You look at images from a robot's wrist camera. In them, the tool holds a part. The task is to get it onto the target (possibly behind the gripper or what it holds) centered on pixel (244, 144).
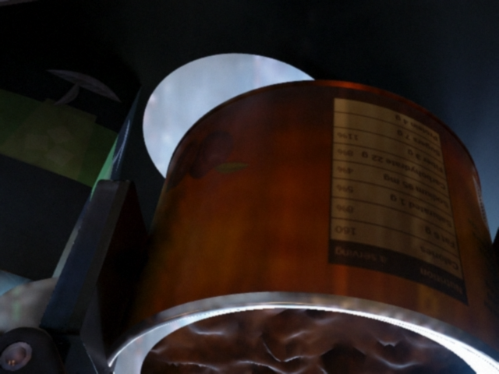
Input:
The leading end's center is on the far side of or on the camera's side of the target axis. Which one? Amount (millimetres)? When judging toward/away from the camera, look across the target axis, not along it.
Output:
15.7 mm to the camera's side
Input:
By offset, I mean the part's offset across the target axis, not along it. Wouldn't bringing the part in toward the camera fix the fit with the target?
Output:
No
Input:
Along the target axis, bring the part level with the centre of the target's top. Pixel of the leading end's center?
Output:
(323, 117)
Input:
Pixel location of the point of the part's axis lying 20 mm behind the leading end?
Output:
(314, 265)
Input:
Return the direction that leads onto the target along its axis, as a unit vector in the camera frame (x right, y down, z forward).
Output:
[0.13, -0.69, 0.72]
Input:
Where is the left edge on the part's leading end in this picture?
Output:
(166, 187)
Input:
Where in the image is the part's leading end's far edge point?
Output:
(298, 295)
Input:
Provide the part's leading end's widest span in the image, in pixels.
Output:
314
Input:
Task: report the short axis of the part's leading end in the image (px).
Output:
217
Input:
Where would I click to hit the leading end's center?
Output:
(317, 207)
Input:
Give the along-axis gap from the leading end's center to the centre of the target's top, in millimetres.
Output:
41.1
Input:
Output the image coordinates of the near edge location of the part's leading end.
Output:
(345, 80)
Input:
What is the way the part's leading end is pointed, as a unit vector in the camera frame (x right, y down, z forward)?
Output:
[0.12, -0.70, 0.70]
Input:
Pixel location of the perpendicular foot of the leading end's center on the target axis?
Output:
(226, 232)
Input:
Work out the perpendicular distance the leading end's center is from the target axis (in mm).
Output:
29.3
